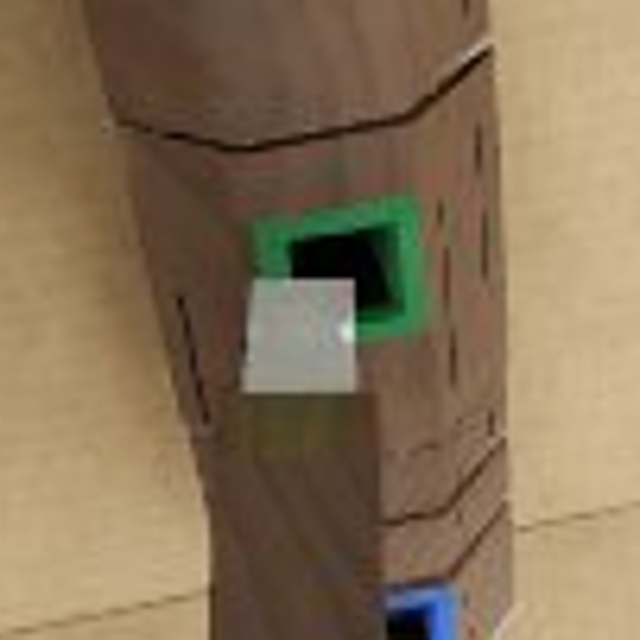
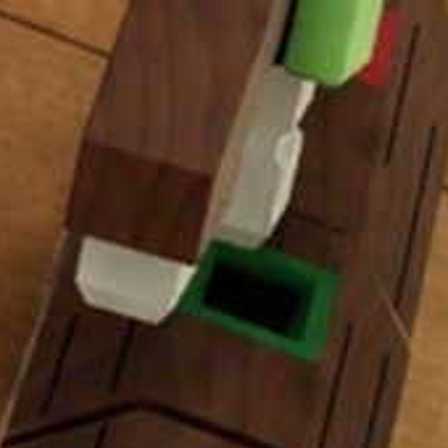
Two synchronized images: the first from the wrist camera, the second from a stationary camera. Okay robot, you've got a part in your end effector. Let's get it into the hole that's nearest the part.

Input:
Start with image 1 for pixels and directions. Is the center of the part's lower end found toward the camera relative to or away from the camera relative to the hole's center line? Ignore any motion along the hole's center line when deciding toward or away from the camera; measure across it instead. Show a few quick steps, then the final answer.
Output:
Image 1: leading end at [302, 310], hole at [343, 280]
Image 2: leading end at [230, 228], hole at [256, 291]
Let g be the gap along the axis, d the offset away from image 1's camera, and s the offset to the right in image 1
s ≈ -6.1 mm
In image 1 it looks 1.8 mm out along the axis: 0.57 g + 0.82 d + 0.02 s = 1.8
In image 2 it looks 6.2 mm out along the axis: 0.83 g - 0.55 d + 0.13 s = 6.2
Solving: g = 6.8 mm, d = -2.4 mm
Answer: toward
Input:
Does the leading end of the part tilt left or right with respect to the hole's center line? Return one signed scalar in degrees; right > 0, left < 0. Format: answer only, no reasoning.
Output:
8
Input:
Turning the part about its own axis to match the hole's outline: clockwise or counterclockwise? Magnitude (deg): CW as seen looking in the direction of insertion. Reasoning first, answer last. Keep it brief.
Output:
Across its leading end, its midline runs from [262, 310] to [343, 309]
Matched to the hole, that would run from [262, 314] to [343, 305]
So it's rolled about 6° clockwise
Answer: 6° counterclockwise
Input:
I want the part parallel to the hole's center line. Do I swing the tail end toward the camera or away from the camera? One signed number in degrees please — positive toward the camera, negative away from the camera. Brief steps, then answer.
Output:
Leading end at [302, 310]
50 mm back along its center line: [298, 561]
If it were straight, that would be at [388, 598]
The difference has a component of 54.6 px toward the camera
At about 7.47 px/mm, that's 54.6 / 7.47 = 7.3 mm
Its tail end leans asin(7.3 / 50) = 8° that way, so its leading end points away from the camera
Answer: -8
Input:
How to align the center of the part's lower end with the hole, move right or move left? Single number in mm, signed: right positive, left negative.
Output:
6.1
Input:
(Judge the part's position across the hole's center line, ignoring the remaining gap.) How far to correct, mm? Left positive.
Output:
-6.1 mm
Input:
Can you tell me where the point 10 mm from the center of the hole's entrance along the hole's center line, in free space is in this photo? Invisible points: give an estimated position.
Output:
[359, 323]
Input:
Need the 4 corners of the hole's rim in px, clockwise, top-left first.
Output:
[282, 244], [392, 223], [401, 313], [296, 334]
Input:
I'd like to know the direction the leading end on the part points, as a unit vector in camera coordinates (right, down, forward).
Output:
[0.01, -0.49, 0.87]
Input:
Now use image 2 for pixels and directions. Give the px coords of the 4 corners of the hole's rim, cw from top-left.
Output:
[215, 243], [312, 281], [297, 339], [198, 301]
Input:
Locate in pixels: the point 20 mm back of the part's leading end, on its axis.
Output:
[260, 95]
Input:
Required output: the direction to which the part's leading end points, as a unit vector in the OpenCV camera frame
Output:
[-0.21, 0.84, 0.49]
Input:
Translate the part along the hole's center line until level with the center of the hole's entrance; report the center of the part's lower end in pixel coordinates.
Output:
[213, 268]
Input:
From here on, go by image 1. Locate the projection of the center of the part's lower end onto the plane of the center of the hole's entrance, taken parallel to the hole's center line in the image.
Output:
[293, 280]
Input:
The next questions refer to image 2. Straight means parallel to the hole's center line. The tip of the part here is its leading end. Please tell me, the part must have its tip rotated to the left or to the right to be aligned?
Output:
To the left.
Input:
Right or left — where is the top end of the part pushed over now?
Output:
It is pushed over to the left.
